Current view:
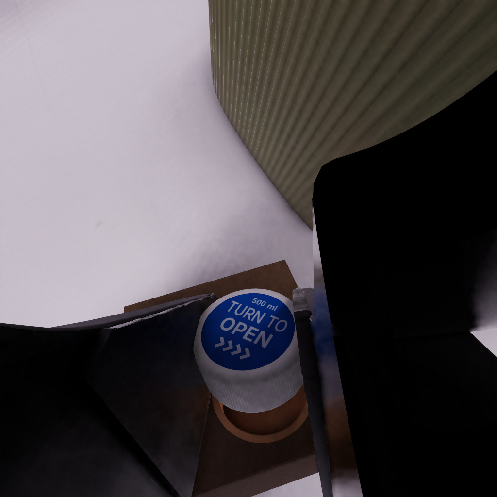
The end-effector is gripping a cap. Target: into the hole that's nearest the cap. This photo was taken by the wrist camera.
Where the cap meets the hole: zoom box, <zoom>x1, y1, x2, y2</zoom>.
<zoom>170, 257, 410, 497</zoom>
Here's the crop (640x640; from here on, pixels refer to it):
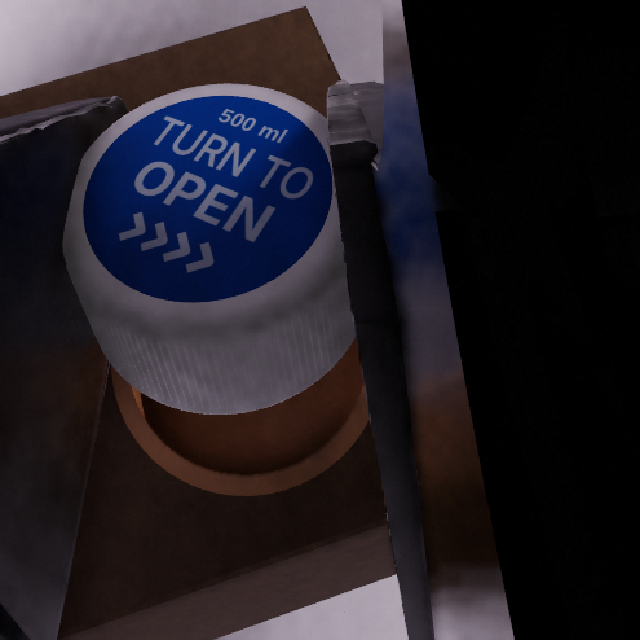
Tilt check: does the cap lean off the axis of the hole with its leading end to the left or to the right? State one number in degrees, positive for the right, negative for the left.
0
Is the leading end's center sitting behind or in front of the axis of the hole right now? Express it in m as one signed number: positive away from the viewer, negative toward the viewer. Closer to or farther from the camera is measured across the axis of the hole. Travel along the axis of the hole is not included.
-0.0050
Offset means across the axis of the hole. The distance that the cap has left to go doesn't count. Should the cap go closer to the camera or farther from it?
Farther
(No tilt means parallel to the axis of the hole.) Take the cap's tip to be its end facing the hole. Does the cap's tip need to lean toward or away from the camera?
It needs to lean away from the camera.
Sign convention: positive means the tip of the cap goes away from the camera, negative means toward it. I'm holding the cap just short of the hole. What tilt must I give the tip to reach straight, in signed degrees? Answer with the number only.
7
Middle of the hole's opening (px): [246, 344]
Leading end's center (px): [228, 274]
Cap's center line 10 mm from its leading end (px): [214, 218]
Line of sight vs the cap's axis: 34 degrees
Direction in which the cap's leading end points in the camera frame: [0.16, 0.77, 0.62]
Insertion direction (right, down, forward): [0.13, 0.69, 0.71]
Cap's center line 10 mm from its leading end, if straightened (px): [217, 228]
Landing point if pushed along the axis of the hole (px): [255, 381]
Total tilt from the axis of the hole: 7 degrees
